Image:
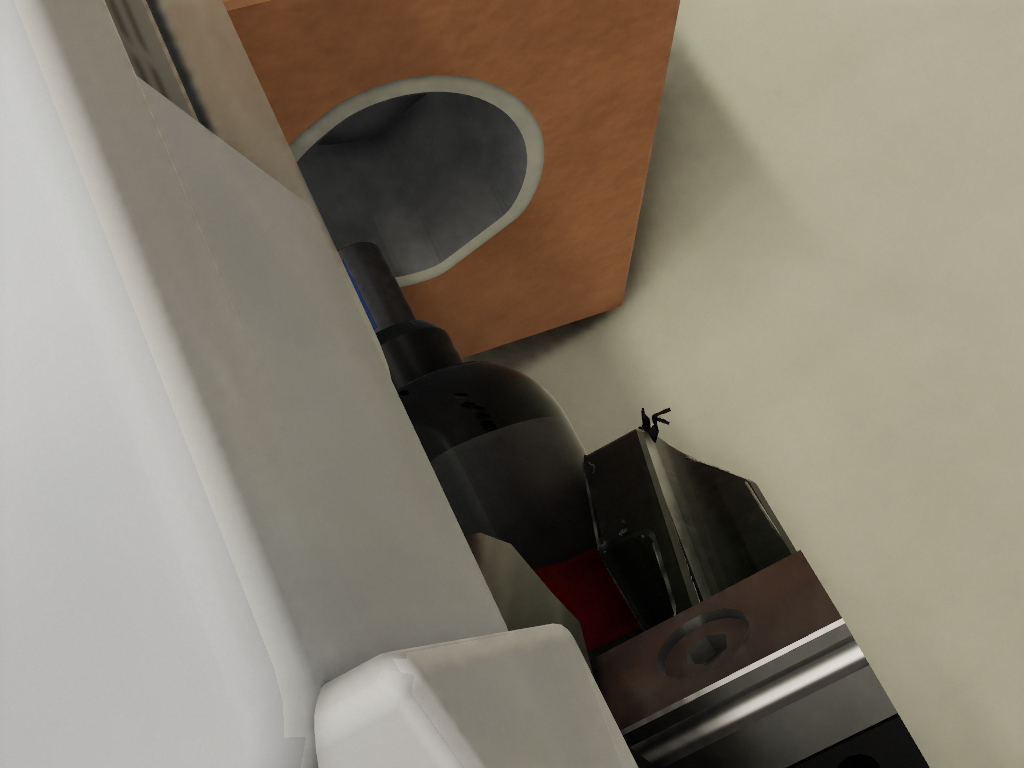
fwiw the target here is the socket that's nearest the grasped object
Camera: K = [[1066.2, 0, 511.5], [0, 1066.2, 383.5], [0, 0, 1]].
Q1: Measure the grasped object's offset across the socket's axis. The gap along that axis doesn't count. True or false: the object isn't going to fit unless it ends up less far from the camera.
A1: True

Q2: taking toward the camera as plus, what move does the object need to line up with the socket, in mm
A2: +5 mm

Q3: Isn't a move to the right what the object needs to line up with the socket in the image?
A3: Yes

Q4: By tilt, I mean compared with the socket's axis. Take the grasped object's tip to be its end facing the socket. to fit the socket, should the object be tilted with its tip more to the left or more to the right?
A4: right

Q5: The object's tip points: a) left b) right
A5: a

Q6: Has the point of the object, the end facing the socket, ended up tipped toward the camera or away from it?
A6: Toward the camera
